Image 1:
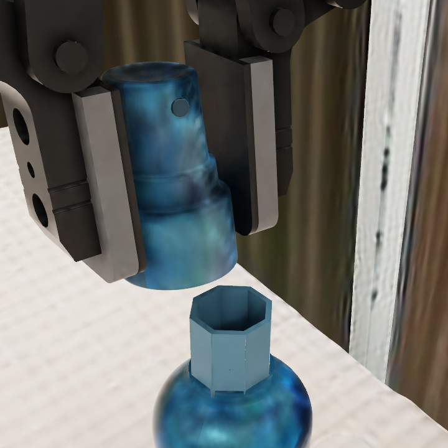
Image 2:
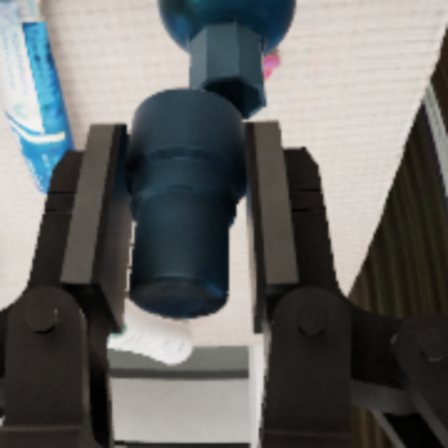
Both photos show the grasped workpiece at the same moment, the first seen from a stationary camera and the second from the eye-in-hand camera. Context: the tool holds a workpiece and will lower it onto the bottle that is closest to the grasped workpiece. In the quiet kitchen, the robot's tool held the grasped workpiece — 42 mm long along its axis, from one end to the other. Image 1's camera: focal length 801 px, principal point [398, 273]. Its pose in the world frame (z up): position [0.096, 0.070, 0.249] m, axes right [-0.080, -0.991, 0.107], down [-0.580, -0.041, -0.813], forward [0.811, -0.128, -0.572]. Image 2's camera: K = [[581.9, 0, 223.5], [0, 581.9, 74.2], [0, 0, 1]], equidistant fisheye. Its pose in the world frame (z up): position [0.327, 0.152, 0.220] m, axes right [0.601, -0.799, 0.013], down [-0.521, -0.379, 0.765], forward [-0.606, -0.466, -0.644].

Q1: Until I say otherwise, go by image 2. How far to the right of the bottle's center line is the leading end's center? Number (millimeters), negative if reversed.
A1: -9.0

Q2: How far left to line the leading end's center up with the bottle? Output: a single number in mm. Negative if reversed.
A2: -9.0

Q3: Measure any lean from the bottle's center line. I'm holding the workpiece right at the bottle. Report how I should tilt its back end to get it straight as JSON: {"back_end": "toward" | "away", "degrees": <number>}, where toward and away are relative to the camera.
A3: {"back_end": "away", "degrees": 7}

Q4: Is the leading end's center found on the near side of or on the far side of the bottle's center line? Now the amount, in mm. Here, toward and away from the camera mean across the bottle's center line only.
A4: Near side, 6.1 mm
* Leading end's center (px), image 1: [179, 264]
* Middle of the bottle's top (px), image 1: [231, 308]
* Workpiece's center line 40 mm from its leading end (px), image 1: [156, 79]
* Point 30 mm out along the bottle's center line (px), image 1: [229, 192]
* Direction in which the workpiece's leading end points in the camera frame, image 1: [-0.03, 0.87, 0.49]
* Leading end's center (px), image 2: [188, 125]
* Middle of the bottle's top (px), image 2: [228, 100]
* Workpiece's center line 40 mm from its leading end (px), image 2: [184, 294]
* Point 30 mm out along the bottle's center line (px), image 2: [231, 214]
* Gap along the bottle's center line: 11.7 mm
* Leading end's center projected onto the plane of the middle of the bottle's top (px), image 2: [190, 84]
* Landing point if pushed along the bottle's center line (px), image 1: [181, 307]
